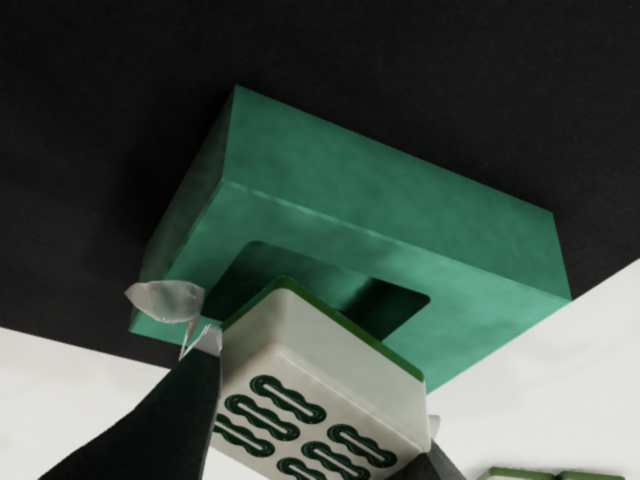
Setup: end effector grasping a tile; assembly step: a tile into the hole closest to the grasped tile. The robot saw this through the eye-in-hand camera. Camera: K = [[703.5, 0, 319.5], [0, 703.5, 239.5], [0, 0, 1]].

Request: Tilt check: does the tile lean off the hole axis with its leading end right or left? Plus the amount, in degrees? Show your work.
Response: Leading end at (309, 361)
20 mm back along its center line: (303, 433)
If it were straight, that would be at (305, 447)
The difference has a component of 2.5 px left
At about 4.81 px/mm, that's 2.5 / 4.81 = 0.5 mm
Its rear end leans asin(0.5 / 20) = 1° that way, so its leading end points right
=> right, 1 degree
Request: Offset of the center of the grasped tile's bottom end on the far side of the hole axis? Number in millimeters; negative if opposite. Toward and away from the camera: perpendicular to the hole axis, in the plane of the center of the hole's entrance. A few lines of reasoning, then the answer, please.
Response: Leading end at (309, 361), hole at (311, 306)
Gap along the axis ≈ 10.3 mm
Pushed straight in, it lands at (310, 322)
Its miss has a component of 16.5 px to the far side
Scale that way ≈ 2.24 px/mm
Offset = 16.5 / 2.24 = 7.4 mm
=> 7.4
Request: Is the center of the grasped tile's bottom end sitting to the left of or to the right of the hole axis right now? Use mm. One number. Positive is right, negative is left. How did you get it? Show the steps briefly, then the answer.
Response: Leading end at (309, 361), hole at (311, 306)
Gap along the axis ≈ 10.3 mm
Pushed straight in, it lands at (310, 322)
Its miss has a component of 0.3 px left
Scale that way ≈ 4.3 px/mm
Offset = 0.3 / 4.3 = 0.1 mm
=> -0.1
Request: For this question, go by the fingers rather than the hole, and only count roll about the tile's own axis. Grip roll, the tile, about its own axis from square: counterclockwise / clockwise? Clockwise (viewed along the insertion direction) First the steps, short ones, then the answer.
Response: Across its leading end, its midline runs from (233, 311) to (377, 406)
Square in the fingers, that would run from (221, 324) to (390, 396)
So it's rolled about 13° clockwise
=> clockwise
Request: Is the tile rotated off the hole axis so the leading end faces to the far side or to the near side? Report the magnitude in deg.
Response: far side, 16 degrees
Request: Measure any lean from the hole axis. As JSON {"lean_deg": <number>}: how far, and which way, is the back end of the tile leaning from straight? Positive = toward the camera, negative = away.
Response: {"lean_deg": 16}
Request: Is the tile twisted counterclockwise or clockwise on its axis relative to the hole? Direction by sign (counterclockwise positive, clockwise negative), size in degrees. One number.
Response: -14
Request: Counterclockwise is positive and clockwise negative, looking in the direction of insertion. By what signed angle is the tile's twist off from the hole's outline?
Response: -14°
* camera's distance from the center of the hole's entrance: 16.1 cm
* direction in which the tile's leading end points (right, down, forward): [0.04, -0.60, 0.80]
